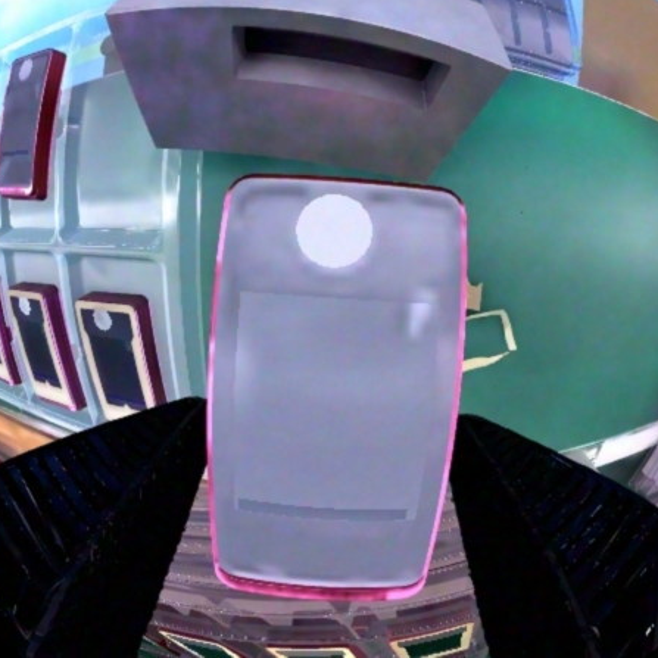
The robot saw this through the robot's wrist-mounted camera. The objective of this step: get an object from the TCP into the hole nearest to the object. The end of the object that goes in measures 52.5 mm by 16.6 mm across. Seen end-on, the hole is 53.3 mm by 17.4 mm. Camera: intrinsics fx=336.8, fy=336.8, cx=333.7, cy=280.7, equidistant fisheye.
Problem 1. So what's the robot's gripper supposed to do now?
Swing the object's back end 9.7 degrees closer to the camera, pivoting on its leading end. Roll it 8.8 degrees clockwise, as seen from its back end. Shift the object 4.4 mm left and 14.0 mm closer to the camera. Then slide it straight in.
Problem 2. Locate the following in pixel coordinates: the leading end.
[346, 189]
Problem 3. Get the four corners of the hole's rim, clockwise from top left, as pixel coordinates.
[230, 25], [453, 66], [427, 110], [233, 78]
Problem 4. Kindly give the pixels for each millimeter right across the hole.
4.1
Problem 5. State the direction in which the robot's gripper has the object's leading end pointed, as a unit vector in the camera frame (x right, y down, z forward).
[0.07, -0.99, 0.11]
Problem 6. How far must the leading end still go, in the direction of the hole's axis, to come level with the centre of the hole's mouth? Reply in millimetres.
28.6 mm
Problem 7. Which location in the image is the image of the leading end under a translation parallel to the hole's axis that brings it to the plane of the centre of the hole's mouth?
[352, 105]
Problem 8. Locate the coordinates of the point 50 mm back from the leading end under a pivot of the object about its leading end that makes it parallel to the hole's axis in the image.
[330, 417]
